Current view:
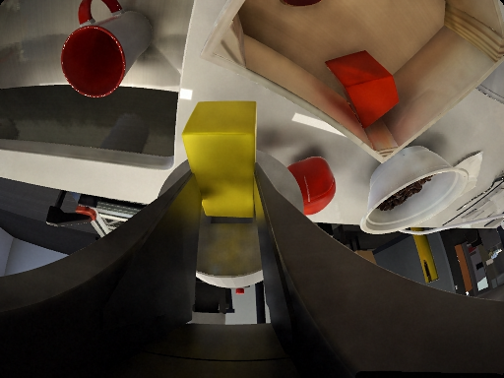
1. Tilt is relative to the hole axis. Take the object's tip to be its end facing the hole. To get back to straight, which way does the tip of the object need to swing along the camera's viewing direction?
Away from the camera

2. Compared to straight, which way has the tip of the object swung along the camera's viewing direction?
Toward the camera

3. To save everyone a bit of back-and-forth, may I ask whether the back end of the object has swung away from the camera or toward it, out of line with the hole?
Away

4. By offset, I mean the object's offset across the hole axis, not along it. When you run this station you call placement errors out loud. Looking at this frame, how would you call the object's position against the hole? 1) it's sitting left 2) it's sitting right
2

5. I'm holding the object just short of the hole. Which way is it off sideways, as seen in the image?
Right.

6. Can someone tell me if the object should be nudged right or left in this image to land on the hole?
It should be nudged left.

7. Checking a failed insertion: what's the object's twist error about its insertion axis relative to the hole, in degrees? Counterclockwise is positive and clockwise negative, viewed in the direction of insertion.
-4°

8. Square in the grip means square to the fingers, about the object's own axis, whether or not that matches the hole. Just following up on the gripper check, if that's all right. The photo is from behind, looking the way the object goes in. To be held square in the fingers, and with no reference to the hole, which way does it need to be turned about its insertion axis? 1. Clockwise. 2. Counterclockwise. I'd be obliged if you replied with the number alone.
2
